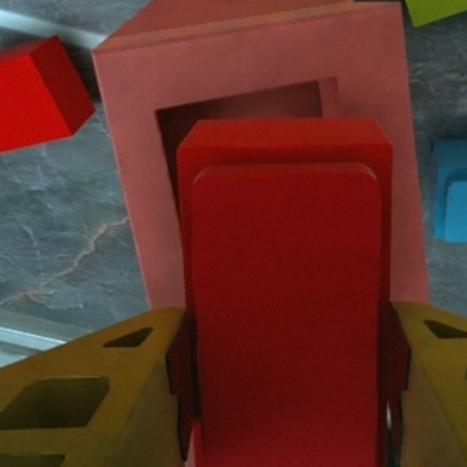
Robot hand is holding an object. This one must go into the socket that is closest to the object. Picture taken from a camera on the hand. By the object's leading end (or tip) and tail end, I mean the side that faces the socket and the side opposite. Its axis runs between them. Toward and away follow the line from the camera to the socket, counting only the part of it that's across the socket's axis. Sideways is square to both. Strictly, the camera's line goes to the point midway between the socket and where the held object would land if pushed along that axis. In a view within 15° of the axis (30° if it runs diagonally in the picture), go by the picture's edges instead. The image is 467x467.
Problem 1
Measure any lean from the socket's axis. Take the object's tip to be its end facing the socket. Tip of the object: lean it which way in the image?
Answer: Left

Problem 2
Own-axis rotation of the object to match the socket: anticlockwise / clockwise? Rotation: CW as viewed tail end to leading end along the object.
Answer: Anticlockwise

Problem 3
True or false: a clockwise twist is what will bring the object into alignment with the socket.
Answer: False
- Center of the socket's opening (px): [275, 250]
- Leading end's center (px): [289, 281]
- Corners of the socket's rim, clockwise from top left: [153, 109], [336, 75], [373, 363], [216, 416]
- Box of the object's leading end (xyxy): [198, 116, 373, 429]
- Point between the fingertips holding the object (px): [289, 311]
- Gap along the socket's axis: 12.7 mm
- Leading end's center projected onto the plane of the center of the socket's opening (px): [275, 252]
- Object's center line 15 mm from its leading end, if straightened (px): [311, 325]
